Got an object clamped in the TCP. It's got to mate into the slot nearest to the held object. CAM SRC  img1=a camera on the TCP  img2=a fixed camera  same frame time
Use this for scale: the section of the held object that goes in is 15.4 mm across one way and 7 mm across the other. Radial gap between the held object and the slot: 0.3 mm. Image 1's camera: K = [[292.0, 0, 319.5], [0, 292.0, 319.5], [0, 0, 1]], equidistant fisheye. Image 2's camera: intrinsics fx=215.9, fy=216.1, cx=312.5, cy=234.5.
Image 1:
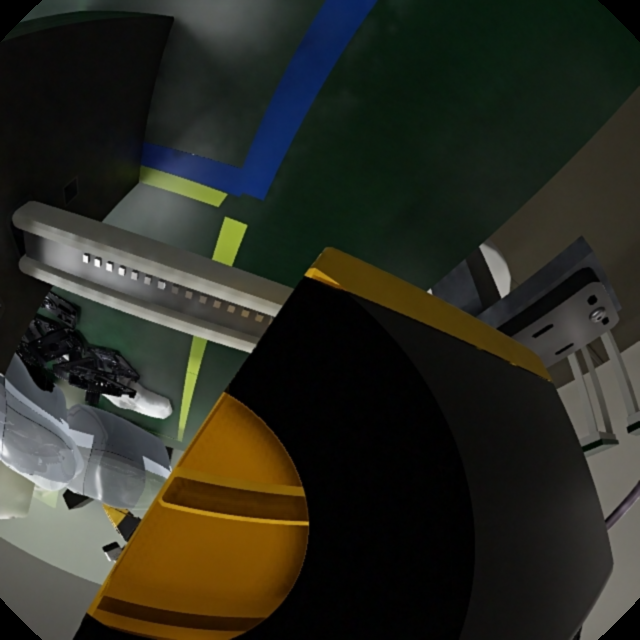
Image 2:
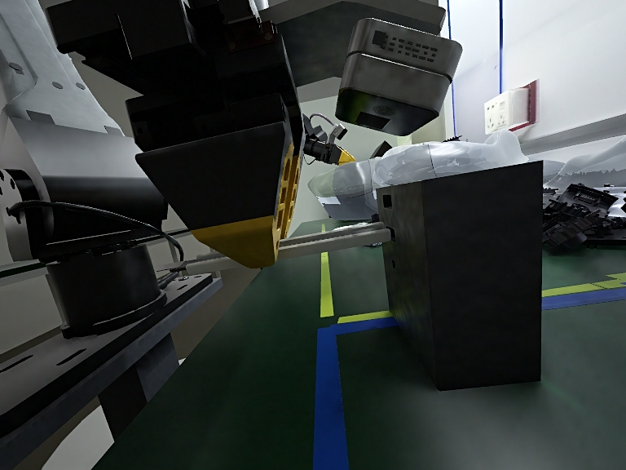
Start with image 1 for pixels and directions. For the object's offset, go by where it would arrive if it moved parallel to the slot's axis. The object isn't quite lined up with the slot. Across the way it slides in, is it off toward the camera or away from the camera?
toward
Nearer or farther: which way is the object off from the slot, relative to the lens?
Nearer
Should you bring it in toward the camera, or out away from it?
Out away from it
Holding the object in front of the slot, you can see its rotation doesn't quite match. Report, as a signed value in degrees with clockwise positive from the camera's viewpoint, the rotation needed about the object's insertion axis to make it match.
-12.3 degrees
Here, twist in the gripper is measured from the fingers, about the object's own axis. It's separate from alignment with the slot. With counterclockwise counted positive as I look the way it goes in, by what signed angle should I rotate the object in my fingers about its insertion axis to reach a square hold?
10.1°
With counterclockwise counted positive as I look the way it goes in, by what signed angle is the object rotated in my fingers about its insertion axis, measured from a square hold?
-10.1°
